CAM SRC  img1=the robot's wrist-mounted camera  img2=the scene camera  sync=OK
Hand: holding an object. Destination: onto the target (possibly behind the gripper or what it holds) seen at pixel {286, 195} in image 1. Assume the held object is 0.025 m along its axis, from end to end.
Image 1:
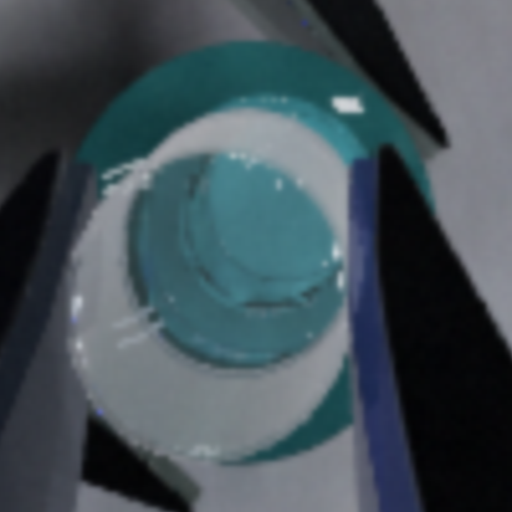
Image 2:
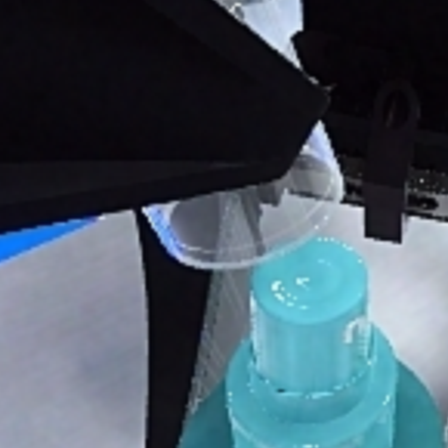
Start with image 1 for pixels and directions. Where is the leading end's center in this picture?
x=243, y=240
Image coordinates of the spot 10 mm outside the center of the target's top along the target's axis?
x=296, y=183
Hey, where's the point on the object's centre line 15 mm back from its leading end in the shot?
x=224, y=273
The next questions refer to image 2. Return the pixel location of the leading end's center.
x=255, y=203
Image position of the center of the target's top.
x=310, y=275
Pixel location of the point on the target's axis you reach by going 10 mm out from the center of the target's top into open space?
x=307, y=219
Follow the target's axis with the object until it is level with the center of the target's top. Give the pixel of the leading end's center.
x=263, y=263
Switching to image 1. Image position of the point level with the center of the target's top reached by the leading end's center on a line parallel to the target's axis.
x=236, y=249
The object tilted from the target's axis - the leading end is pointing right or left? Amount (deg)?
8 degrees right
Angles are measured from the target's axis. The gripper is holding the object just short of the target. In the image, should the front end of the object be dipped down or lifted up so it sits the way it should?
down
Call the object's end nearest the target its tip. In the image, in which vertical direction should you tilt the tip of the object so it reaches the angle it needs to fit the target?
Down
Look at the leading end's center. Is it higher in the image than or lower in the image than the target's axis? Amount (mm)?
4.5 mm lower
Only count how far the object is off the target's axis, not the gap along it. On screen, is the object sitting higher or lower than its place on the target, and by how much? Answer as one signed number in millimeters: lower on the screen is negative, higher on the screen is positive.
-4.5 mm
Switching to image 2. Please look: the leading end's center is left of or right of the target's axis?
left
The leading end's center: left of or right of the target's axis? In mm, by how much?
5.5 mm left
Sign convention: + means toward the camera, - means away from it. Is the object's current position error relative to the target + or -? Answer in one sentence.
The error is -.
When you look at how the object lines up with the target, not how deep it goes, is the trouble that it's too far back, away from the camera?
Yes
